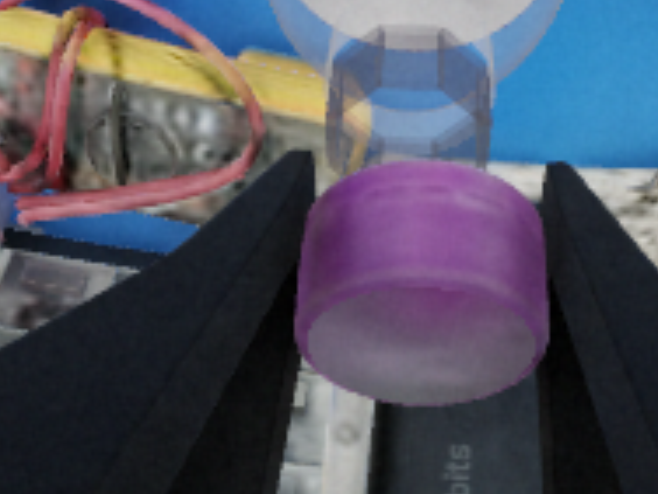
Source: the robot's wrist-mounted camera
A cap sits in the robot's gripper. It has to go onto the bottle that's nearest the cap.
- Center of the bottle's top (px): (407, 145)
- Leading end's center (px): (423, 239)
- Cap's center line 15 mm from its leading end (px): (421, 337)
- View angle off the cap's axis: 51°
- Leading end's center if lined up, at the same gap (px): (405, 237)
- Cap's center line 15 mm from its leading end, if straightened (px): (423, 333)
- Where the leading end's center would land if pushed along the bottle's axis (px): (424, 147)
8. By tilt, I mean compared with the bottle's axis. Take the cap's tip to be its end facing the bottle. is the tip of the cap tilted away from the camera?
no
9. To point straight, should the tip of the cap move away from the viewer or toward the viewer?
away
